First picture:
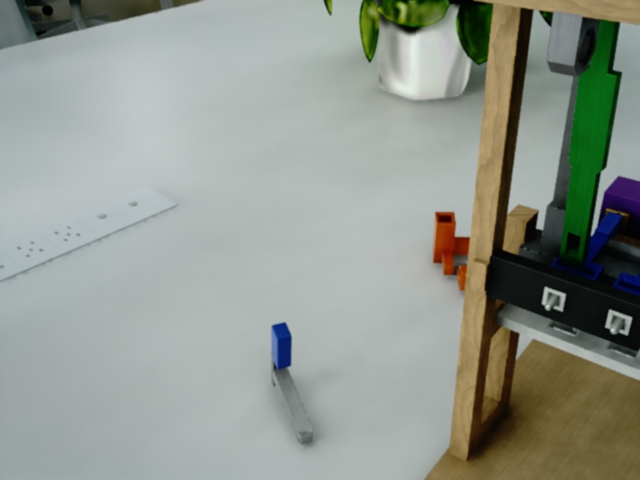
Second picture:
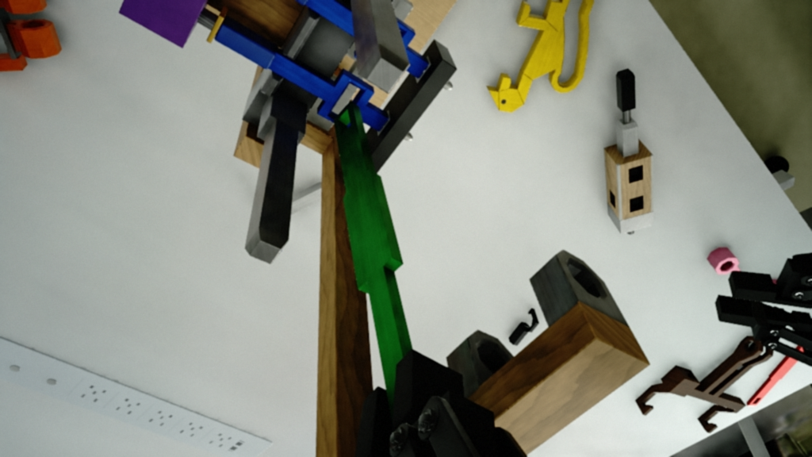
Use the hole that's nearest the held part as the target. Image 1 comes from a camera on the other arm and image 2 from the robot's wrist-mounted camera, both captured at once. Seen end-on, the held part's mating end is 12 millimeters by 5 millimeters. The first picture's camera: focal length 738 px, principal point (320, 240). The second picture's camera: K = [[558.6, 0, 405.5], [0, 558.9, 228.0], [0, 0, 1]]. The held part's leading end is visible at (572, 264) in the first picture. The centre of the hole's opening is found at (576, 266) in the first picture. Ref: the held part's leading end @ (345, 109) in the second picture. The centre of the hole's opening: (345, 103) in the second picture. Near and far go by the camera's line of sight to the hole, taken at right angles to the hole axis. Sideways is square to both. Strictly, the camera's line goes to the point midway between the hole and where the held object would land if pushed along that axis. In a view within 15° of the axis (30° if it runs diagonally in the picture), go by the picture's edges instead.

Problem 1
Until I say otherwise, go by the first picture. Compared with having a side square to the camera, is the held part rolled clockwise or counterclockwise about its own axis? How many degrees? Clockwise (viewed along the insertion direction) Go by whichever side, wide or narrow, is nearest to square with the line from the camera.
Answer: clockwise, 24°

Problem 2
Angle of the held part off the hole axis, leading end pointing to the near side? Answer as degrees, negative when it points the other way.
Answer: -5

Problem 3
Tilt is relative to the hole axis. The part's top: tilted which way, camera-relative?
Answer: Toward the camera.

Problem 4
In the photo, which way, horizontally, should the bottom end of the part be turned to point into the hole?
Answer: Left

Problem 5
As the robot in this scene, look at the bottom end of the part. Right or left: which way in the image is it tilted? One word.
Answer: right

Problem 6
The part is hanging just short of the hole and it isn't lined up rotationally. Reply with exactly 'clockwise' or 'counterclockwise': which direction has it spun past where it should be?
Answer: clockwise

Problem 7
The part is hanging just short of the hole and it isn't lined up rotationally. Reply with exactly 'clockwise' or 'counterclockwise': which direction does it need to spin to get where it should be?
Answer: counterclockwise

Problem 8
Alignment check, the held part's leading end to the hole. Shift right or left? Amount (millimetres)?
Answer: right, 2.3 mm

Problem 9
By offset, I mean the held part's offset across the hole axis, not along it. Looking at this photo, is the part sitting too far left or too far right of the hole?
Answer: It's sitting too far left.

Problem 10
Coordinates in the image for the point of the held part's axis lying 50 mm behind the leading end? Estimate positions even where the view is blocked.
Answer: (585, 178)

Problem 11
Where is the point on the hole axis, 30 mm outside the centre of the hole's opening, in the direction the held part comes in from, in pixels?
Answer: (587, 213)

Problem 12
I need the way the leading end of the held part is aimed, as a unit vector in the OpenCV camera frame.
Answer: [0.09, 0.80, 0.59]

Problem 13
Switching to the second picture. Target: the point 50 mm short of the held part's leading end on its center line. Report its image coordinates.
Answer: (359, 176)

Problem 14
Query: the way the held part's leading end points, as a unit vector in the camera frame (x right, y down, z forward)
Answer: [-0.18, -0.65, 0.74]

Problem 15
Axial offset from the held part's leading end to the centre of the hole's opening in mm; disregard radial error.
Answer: 0.9 mm

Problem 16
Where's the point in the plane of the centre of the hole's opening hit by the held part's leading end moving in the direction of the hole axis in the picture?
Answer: (345, 108)

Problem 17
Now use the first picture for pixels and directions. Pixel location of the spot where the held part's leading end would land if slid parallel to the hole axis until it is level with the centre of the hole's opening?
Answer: (571, 266)
